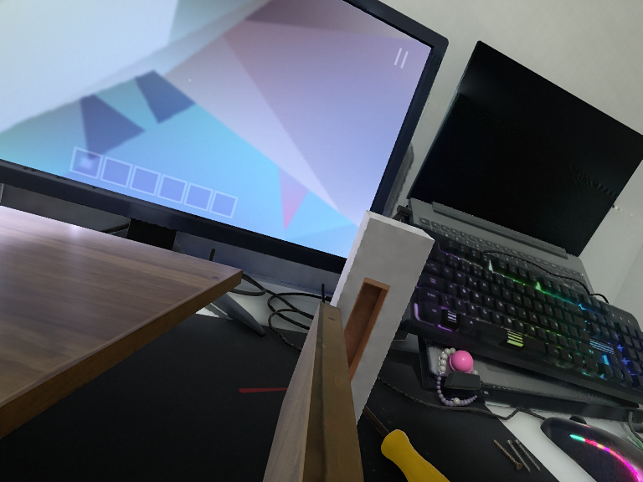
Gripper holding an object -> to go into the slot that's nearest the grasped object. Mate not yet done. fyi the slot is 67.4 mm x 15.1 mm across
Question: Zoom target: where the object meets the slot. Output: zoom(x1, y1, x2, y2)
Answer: zoom(140, 122, 500, 482)
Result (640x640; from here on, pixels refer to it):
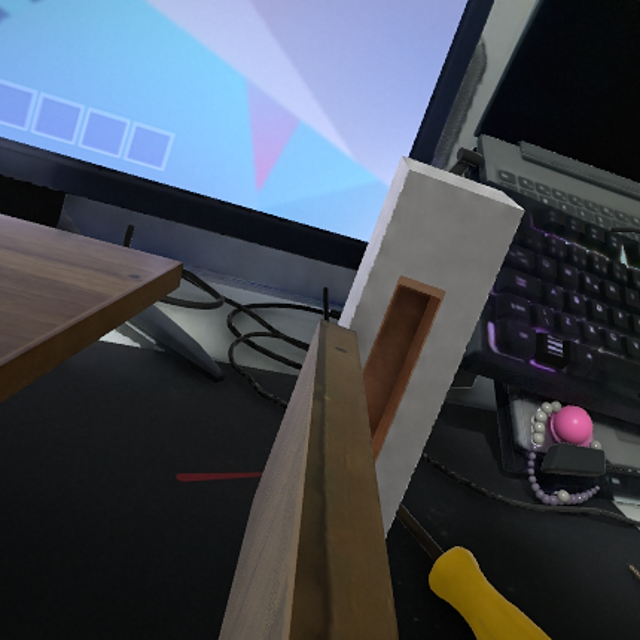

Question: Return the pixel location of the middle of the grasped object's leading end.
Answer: (304, 416)

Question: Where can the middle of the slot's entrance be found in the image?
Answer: (384, 378)

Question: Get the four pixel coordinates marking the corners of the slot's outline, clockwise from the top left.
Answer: (398, 283), (441, 298), (371, 468), (331, 454)

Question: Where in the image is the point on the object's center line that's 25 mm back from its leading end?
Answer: (301, 445)

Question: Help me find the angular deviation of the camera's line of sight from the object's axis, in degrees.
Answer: 20

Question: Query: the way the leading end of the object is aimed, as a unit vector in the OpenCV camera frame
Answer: [0.02, -0.06, 1.00]

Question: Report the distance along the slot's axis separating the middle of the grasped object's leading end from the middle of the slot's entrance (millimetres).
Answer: 13.0

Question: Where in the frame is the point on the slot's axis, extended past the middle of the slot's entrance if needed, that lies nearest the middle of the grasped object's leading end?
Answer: (386, 396)

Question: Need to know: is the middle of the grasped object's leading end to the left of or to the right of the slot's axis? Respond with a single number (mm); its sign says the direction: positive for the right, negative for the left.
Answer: -26.6

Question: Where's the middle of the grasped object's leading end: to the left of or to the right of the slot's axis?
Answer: left

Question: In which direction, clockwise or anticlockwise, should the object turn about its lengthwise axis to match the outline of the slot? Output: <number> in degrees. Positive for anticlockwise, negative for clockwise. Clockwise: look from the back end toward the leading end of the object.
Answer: 0

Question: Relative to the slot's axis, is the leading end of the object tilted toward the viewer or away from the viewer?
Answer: away

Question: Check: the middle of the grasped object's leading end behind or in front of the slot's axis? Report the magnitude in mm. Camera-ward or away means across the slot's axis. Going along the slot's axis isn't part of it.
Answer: 8.6 mm behind

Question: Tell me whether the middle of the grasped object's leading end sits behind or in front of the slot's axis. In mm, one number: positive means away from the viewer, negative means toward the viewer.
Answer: +8.6

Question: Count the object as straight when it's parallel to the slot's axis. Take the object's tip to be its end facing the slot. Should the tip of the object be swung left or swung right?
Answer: It should be swung right.

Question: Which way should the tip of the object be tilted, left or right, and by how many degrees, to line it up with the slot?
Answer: Right, 2 degrees
